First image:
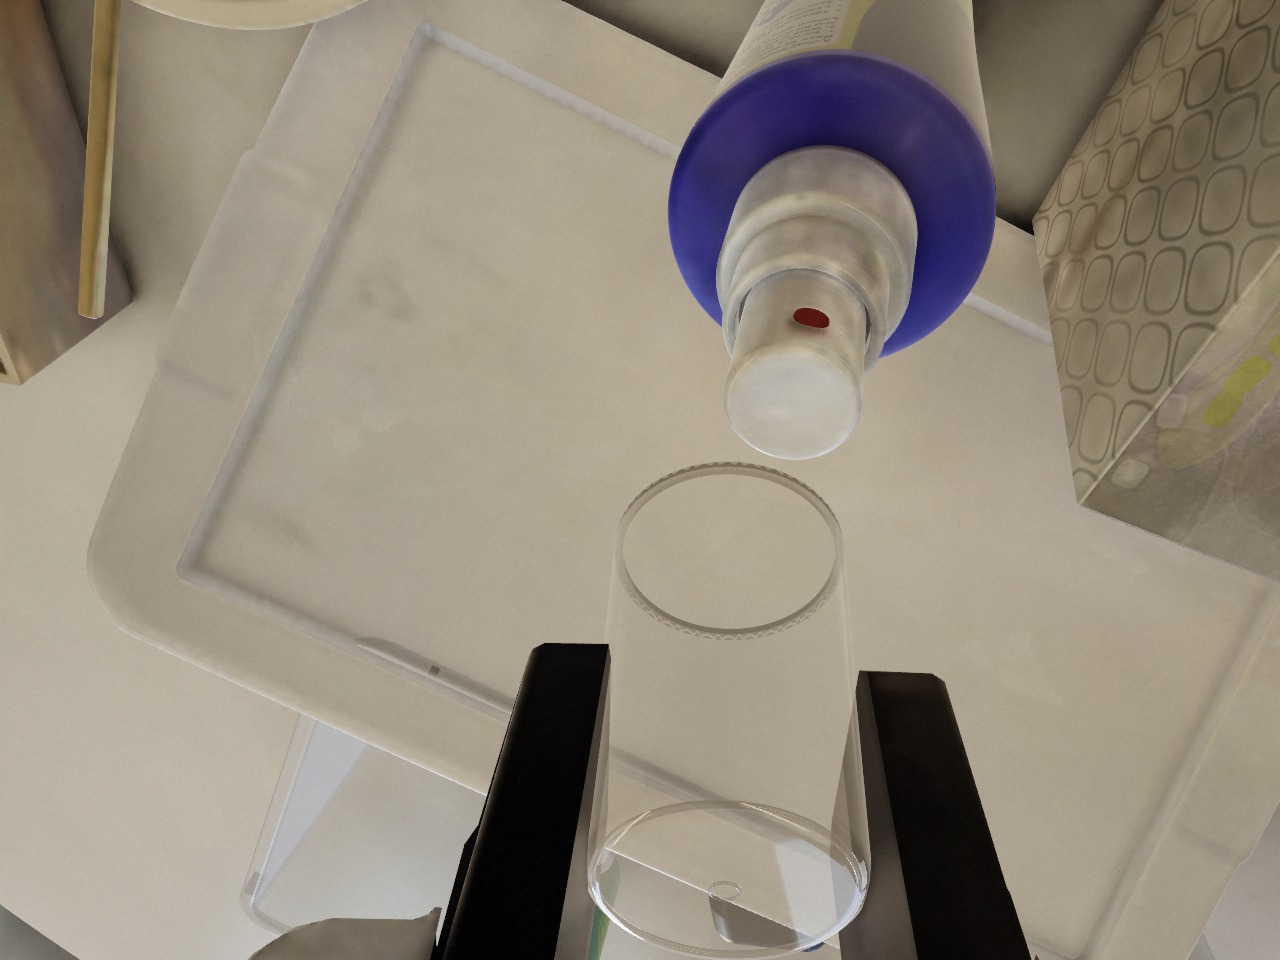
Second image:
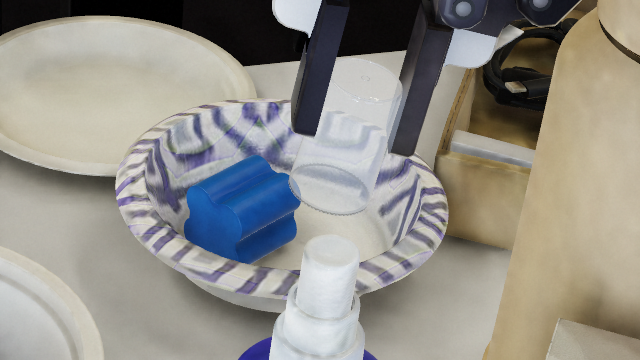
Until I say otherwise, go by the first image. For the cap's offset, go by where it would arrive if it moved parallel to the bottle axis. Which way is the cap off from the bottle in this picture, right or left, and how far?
Left, 3.0 mm
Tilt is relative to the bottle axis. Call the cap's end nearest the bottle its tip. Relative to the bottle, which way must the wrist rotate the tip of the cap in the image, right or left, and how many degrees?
Right, 9 degrees
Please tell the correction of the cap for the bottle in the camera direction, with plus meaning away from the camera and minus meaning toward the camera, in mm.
-3.7 mm
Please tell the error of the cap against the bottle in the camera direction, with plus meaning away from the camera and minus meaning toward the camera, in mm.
+3.7 mm
